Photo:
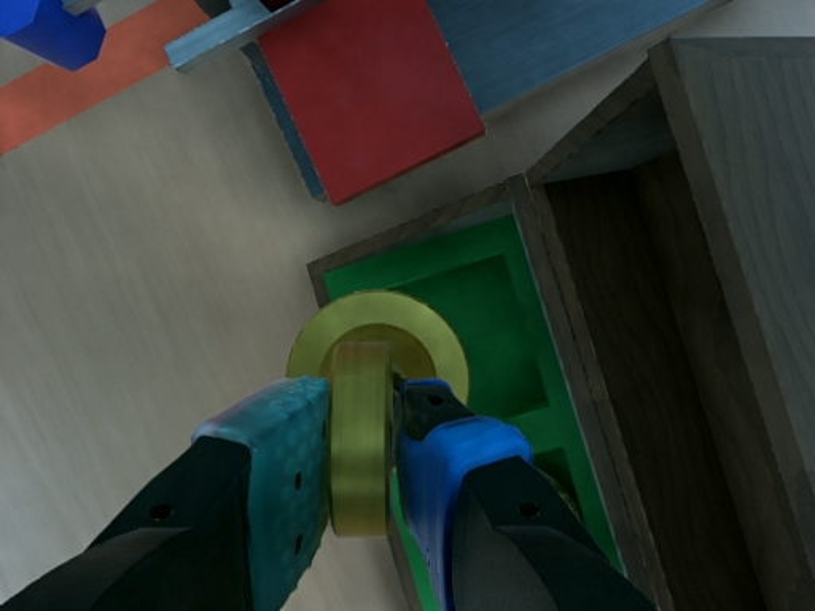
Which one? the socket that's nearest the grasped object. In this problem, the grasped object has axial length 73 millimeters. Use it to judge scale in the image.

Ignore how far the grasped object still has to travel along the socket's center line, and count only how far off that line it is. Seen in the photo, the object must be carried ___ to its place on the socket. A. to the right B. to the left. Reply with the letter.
A
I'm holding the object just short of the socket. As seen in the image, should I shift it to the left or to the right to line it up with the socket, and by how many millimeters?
To the right, 12.1 mm
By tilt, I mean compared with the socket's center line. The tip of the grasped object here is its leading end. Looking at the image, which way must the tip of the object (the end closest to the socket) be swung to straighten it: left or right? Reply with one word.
right
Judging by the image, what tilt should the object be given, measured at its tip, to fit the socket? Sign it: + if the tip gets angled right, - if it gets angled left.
9°
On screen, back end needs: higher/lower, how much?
Higher, 3°
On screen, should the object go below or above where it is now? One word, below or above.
above
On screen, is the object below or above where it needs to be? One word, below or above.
below
